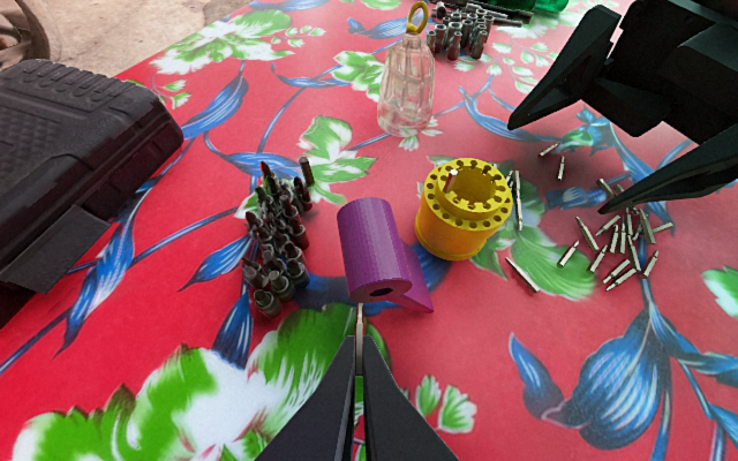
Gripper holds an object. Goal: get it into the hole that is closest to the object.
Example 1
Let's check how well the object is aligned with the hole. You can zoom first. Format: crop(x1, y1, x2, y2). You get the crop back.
crop(290, 260, 440, 410)
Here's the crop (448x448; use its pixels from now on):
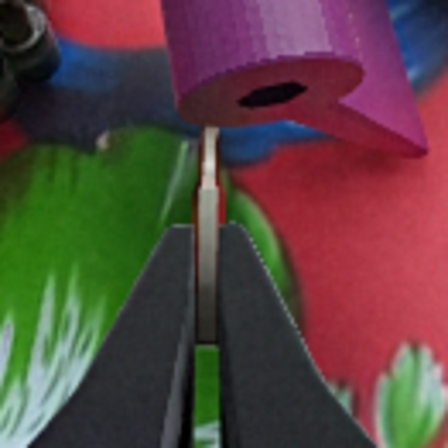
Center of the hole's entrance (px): (272, 95)
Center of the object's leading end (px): (209, 127)
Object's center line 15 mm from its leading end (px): (208, 242)
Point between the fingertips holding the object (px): (206, 264)
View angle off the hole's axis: 73°
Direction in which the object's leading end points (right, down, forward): [0.00, -0.84, 0.55]
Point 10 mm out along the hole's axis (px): (287, 168)
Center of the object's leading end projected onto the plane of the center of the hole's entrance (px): (207, 112)
